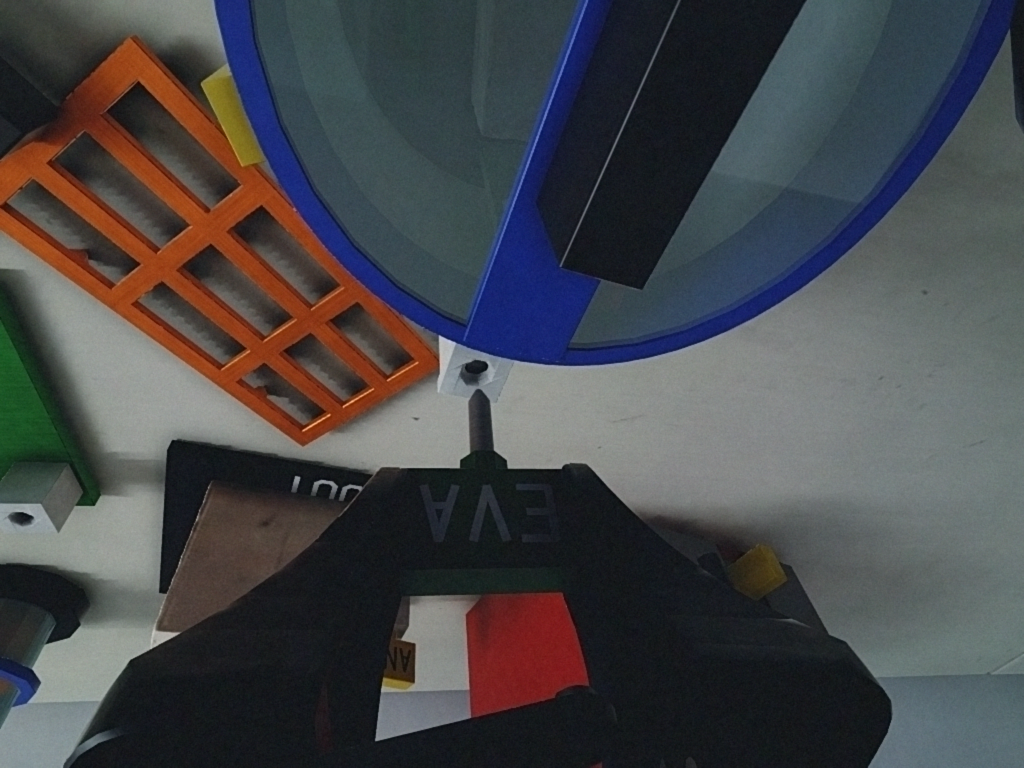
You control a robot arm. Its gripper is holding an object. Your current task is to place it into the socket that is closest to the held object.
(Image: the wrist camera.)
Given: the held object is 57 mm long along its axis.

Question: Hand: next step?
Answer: It's lined up and straight, so slide it straight in.
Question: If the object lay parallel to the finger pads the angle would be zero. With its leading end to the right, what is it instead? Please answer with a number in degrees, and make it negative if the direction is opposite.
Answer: -1.8
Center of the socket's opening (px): (477, 373)
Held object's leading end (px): (478, 391)
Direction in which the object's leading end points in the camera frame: [-0.08, -0.64, 0.76]
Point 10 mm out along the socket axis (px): (480, 396)
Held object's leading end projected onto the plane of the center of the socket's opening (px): (476, 374)
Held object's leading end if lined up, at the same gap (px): (479, 389)
